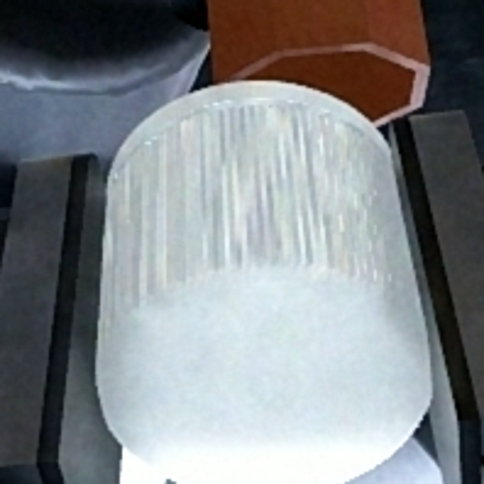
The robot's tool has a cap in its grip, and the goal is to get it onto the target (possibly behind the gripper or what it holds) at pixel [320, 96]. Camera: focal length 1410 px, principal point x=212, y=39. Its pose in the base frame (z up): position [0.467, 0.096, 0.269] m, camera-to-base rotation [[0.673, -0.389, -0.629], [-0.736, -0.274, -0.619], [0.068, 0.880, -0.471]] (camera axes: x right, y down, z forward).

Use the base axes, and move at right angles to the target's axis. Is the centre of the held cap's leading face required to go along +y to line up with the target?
No
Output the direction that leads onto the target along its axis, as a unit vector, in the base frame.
[0.00, 0.00, -1.00]
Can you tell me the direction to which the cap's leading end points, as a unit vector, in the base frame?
[-0.31, -0.34, -0.89]
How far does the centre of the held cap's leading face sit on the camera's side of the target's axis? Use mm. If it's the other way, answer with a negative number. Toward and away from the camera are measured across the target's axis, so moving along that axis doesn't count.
0.7
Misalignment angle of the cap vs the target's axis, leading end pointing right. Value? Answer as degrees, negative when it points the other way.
0
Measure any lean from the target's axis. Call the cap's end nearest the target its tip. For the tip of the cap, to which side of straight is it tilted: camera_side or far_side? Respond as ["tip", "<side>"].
["tip", "far_side"]
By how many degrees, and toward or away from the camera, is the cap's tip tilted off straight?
27 degrees, away from the camera.
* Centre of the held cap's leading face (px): x=253, y=197
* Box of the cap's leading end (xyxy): [106, 79, 399, 303]
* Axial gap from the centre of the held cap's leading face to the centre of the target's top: 10.7 mm
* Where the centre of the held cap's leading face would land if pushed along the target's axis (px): x=244, y=100
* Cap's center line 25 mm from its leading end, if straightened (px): x=275, y=455
